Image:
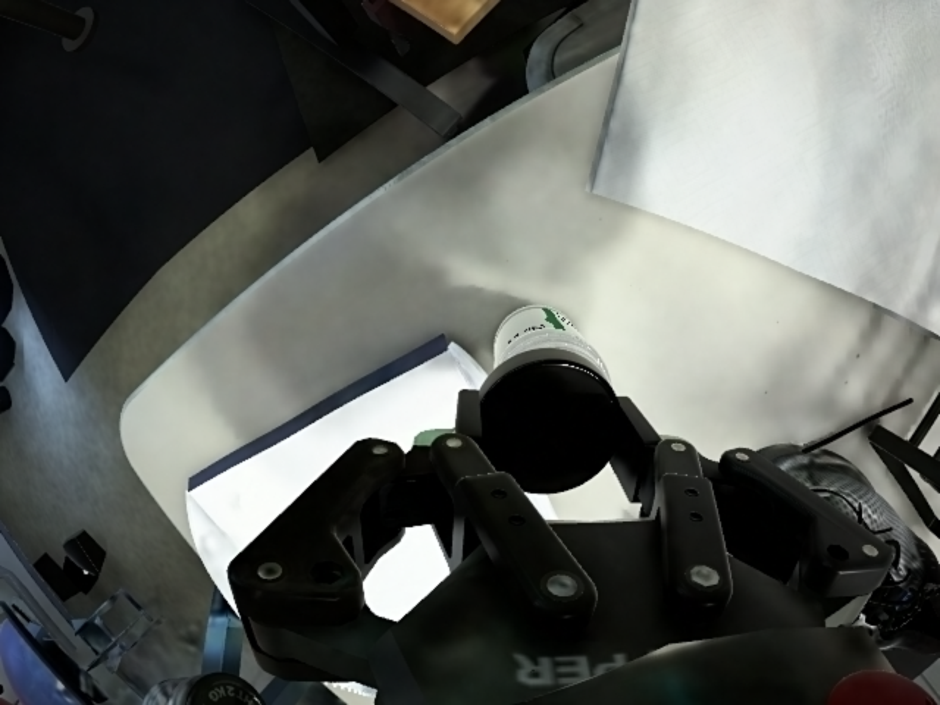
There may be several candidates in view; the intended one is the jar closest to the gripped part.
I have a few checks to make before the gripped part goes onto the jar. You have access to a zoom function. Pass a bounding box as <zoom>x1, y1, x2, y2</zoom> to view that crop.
<zoom>380, 280, 670, 570</zoom>
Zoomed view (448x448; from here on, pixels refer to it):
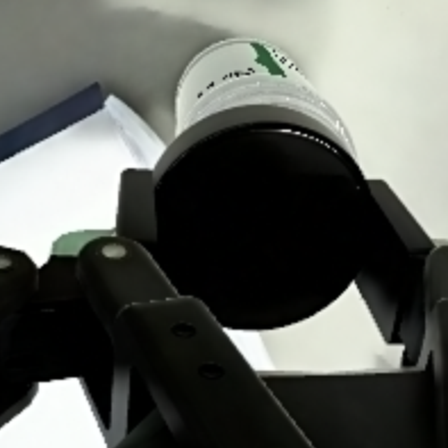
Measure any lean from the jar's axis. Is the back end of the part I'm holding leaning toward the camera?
No.
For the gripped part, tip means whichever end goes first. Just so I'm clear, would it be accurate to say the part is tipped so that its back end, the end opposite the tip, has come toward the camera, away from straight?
No
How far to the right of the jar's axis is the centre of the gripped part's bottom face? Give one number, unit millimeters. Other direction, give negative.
-5.1
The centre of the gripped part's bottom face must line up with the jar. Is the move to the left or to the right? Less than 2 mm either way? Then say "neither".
Right
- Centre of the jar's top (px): [272, 192]
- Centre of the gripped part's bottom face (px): [254, 209]
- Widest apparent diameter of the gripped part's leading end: 219 px
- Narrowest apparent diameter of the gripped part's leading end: 197 px
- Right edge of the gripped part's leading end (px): [359, 176]
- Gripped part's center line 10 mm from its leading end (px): [260, 229]
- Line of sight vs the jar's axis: 20°
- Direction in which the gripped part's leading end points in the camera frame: [0.02, -0.29, 0.96]
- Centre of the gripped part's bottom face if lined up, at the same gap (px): [276, 205]
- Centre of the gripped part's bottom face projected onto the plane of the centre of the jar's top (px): [251, 196]
